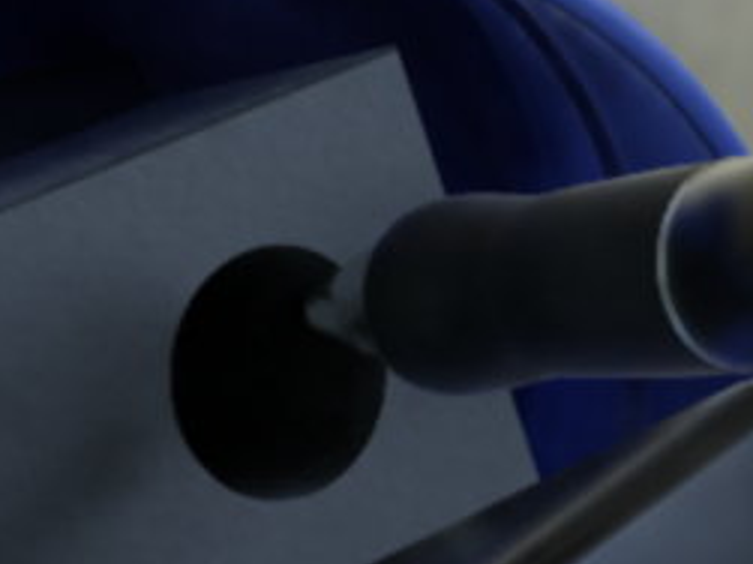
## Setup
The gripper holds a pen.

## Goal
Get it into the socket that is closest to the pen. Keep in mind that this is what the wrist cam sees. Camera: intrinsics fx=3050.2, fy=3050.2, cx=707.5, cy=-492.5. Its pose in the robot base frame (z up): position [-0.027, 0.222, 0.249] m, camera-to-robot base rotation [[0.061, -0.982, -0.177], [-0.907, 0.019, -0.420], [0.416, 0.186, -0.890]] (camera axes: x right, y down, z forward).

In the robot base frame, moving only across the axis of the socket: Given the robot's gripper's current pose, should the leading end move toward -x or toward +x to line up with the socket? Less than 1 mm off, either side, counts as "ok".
-x

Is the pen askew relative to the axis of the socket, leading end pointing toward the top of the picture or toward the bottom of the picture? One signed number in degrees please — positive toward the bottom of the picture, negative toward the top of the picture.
0

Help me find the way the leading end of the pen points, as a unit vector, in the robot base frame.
[-0.42, 0.22, -0.88]

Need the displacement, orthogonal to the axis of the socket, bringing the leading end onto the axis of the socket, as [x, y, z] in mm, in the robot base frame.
[-3.7, -2.0, 1.2]

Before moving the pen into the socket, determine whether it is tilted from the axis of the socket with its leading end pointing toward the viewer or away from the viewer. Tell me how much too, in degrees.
away, 1 degree

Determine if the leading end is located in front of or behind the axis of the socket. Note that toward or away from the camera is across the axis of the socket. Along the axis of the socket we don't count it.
in front

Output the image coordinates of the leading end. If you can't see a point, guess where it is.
[321, 310]

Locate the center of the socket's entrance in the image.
[280, 371]

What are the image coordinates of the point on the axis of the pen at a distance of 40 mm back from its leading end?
[674, 272]

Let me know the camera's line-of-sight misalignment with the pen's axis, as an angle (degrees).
30 degrees

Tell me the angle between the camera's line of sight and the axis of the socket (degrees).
30 degrees

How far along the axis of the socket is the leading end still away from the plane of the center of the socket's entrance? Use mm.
10 mm

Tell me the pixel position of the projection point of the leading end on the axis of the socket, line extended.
[354, 365]

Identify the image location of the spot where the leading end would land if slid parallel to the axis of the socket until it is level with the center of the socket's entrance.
[249, 317]

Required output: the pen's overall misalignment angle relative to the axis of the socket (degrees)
1 degree
